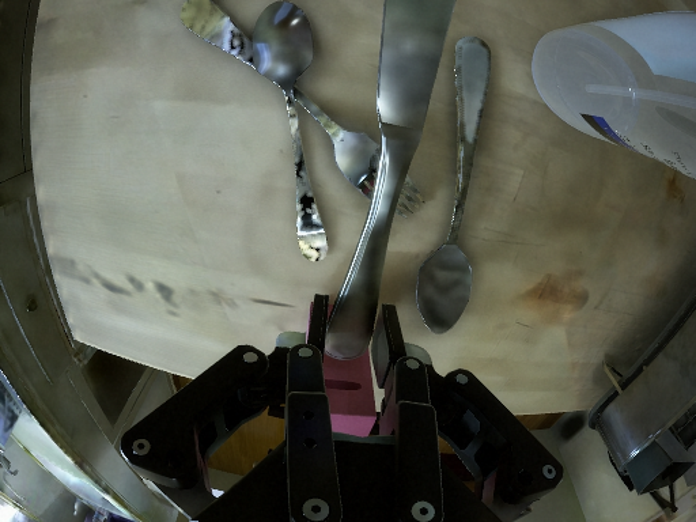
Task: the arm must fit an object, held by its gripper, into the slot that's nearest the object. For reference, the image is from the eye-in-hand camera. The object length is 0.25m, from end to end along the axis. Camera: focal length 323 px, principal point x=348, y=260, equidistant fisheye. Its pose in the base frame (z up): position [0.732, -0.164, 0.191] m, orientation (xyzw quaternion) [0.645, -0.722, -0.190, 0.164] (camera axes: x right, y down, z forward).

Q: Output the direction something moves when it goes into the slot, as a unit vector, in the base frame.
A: [-0.96, 0.30, 0.00]
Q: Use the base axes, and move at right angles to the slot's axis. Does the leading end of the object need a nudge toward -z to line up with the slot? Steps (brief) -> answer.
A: Move to the right ≈ 2.3 mm, along [-0.29, -0.94, 0.17]
Move further from the camera ≈ -6.9 mm, along [-0.05, -0.16, -0.99]
z: 2.3 × 0.17 + -6.9 × -0.99 = 7.2 mm
Answer: No
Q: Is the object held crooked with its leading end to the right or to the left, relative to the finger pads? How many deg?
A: 0 degrees
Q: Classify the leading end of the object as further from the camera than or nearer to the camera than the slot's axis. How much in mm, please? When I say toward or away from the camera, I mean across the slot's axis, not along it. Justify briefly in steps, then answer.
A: Leading end at x=341, y=357, slot at x=338, y=384
Gap along the axis ≈ 14.9 mm
Pushed straight in, it lands at x=337, y=375
Its miss has a component of 9.1 px further from the camera
Scale that way ≈ 1.32 px/mm
Offset = 9.1 / 1.32 = 6.9 mm
Answer: 6.9 mm further
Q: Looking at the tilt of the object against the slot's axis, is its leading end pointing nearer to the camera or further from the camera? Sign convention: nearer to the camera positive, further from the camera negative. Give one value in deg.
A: -11
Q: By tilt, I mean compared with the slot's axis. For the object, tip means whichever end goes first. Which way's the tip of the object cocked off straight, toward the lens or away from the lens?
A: Away
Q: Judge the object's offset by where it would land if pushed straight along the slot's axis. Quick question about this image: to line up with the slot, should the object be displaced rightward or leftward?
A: It should be displaced rightward.
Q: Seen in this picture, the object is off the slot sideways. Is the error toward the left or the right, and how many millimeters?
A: Toward the left, 2.3 mm
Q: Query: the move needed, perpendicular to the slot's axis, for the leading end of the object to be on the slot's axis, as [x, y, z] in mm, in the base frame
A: [-0.3, -1.1, 7.2]
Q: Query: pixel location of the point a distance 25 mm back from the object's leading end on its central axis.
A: x=349, y=330
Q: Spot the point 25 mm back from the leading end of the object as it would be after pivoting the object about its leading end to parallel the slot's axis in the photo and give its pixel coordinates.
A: x=350, y=323
